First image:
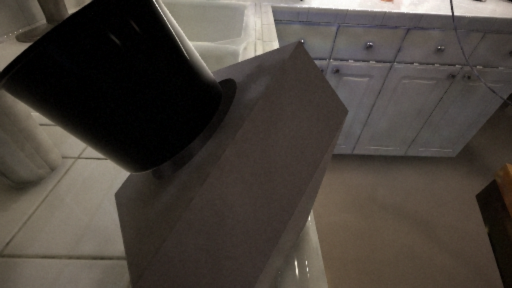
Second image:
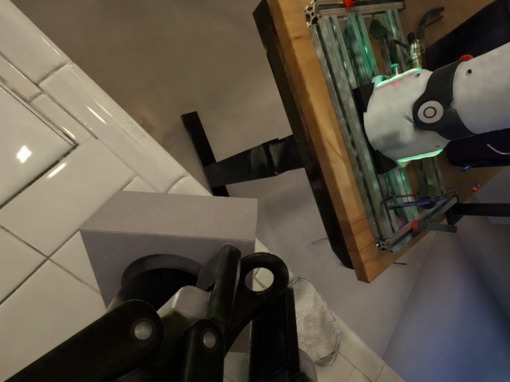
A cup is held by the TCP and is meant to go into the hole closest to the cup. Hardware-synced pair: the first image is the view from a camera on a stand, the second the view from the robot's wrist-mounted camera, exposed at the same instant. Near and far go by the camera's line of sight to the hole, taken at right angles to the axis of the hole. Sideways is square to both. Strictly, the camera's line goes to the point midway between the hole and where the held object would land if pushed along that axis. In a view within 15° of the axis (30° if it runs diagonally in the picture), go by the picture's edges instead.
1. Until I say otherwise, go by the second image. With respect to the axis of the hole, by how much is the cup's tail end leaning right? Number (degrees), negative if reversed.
3
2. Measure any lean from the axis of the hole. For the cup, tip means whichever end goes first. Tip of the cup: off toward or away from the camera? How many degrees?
Away, 10°
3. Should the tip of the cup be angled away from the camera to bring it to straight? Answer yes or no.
no
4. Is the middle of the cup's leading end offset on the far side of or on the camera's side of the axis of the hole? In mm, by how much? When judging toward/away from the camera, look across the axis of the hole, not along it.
6.5 mm to the far side
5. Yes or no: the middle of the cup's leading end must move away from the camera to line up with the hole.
no
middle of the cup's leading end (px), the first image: (175, 126)
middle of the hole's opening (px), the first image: (191, 125)
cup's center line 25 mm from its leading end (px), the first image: (142, 93)
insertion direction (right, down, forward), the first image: [0.65, 0.56, 0.52]
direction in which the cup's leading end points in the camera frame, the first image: [0.50, 0.65, 0.57]
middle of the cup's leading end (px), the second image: (169, 307)
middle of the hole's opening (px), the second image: (173, 293)
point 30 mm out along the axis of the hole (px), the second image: (157, 333)
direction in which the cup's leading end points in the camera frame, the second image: [-0.07, -0.35, 0.94]
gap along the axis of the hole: 6.7 mm
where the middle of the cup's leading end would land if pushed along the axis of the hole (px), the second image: (172, 299)
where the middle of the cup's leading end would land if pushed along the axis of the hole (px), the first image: (184, 133)
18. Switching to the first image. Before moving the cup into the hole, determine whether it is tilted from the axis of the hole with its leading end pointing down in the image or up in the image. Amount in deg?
9° down
